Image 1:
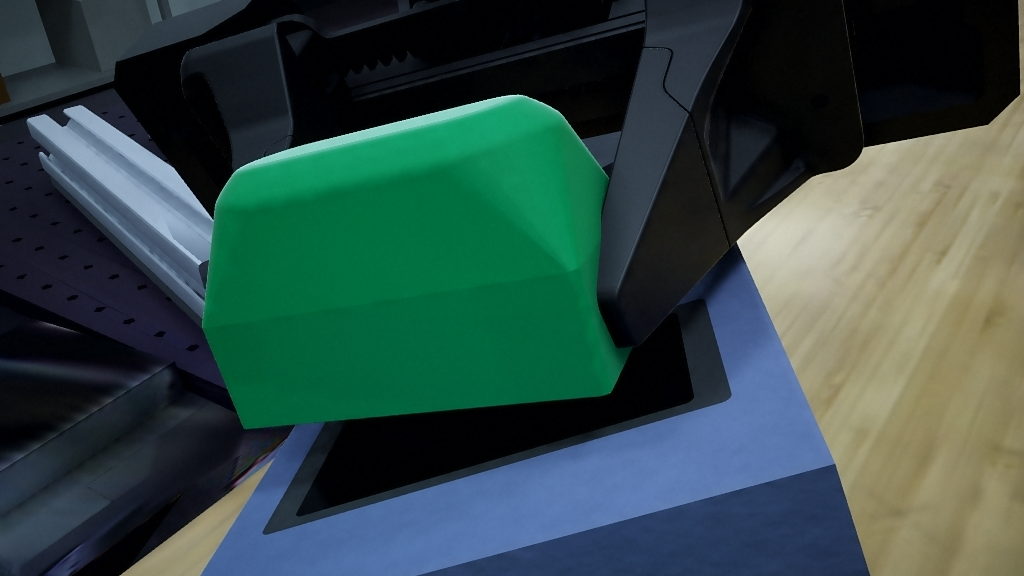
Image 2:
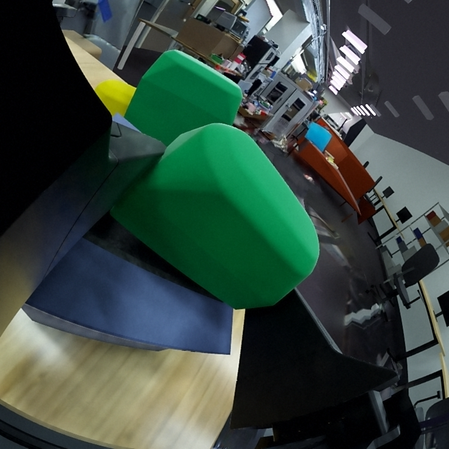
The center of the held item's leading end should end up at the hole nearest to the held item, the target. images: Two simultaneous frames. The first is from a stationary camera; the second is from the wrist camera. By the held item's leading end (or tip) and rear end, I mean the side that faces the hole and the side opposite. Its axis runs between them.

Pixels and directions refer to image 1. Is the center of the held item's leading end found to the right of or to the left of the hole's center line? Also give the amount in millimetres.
Left, 4.3 mm
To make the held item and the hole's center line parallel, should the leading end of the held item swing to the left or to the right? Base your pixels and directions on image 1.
Right
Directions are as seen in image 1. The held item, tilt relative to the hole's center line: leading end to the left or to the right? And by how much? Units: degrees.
Left, 6 degrees
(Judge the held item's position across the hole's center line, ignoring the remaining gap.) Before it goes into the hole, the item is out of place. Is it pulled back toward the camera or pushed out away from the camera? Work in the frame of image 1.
Pushed out
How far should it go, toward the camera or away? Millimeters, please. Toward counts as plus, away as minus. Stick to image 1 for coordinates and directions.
+3.3 mm
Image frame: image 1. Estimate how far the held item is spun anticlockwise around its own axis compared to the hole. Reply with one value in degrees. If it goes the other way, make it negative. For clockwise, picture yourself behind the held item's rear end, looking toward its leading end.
-13
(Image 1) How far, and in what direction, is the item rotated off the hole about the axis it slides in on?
13 degrees clockwise
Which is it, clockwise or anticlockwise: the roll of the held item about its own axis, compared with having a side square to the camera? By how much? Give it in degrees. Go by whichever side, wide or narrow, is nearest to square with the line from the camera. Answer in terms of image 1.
Clockwise, 30 degrees
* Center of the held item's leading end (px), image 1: (448, 366)
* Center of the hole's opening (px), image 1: (495, 409)
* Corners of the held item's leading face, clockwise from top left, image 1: (240, 430), (335, 346), (653, 304), (610, 396)
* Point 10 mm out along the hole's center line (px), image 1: (472, 357)
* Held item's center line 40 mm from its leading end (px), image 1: (372, 133)
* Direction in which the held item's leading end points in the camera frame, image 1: [0.27, 0.92, 0.30]
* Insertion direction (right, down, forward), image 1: [0.37, 0.88, 0.31]
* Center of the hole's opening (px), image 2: (171, 234)
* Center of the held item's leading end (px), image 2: (195, 238)
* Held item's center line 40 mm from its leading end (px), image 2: (285, 199)
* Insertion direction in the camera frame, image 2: [-0.79, 0.30, 0.53]
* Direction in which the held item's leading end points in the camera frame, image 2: [-0.72, 0.32, 0.61]
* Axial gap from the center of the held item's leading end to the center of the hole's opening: 9.1 mm
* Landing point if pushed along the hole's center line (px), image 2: (180, 244)
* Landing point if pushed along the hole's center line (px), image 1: (469, 412)
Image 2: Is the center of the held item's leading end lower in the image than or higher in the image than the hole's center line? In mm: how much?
Lower, 4.8 mm
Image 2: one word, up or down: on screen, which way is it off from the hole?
down
